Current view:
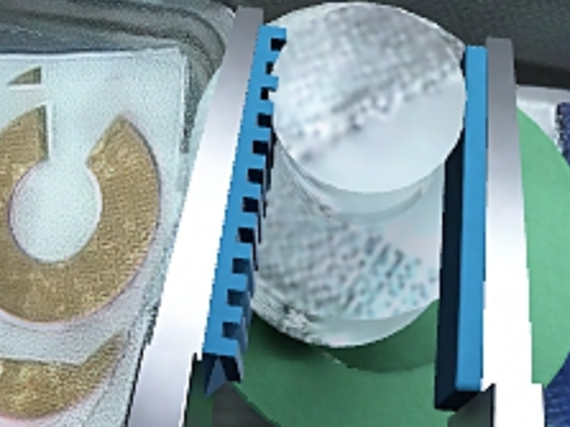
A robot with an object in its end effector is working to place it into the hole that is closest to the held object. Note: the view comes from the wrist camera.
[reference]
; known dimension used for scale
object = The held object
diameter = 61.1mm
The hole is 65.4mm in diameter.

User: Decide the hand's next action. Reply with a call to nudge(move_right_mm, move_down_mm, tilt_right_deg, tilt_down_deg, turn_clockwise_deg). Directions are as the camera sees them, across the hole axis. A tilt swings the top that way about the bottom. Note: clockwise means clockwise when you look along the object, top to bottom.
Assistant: nudge(10.3, 4.0, -13, -3, 0)
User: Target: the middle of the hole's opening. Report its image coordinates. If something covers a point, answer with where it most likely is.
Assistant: (385, 254)
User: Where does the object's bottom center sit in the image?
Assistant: (338, 229)
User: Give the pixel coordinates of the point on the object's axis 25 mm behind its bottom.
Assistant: (342, 212)
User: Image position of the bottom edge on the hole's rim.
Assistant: (385, 373)
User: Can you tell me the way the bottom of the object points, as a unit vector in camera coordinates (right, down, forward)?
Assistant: [-0.09, 0.39, 0.91]
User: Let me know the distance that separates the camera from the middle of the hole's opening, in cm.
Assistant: 22.8 cm
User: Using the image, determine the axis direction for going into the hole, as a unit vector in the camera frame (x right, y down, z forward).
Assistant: [0.14, 0.44, 0.89]
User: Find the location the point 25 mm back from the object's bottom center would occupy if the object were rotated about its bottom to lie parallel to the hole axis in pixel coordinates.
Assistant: (318, 206)
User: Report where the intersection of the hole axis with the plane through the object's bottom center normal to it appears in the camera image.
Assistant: (377, 243)
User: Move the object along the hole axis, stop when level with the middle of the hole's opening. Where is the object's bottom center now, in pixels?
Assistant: (349, 241)
